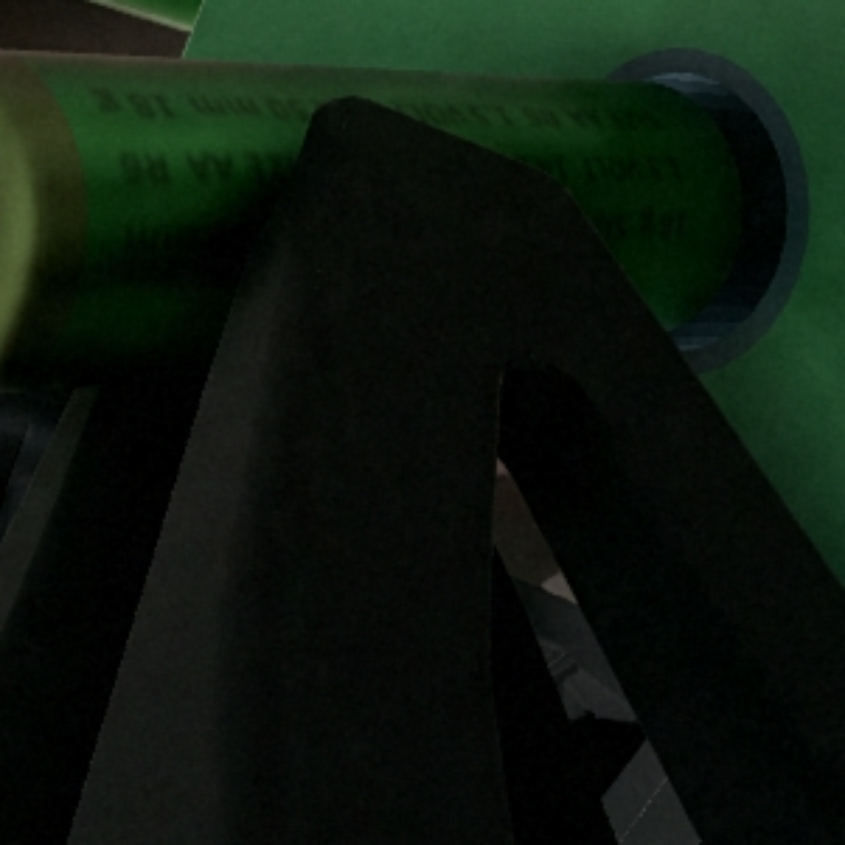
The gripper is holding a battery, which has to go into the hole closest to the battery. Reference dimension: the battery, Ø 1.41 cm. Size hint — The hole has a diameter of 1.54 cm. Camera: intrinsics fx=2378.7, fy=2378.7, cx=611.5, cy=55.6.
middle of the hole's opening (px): [672, 211]
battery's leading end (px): [646, 207]
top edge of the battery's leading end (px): [648, 81]
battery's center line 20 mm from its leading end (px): [405, 212]
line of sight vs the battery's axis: 37 deg
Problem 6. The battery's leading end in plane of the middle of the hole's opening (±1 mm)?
yes
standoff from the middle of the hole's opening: 0.4 mm
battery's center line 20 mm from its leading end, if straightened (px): [399, 199]
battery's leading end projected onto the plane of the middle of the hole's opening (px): [650, 208]
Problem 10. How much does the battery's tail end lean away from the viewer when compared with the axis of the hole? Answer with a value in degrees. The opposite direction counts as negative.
-1
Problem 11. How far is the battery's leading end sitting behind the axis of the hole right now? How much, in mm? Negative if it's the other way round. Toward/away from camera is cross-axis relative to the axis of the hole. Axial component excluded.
1.6
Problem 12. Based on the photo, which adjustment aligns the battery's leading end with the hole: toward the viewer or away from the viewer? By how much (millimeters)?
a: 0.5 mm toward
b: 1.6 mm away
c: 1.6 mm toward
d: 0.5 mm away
c
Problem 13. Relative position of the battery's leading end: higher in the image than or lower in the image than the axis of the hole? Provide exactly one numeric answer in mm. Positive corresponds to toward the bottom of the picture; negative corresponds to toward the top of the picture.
-0.1
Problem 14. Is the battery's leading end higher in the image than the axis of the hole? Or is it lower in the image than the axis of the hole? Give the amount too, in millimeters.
higher, 0.1 mm
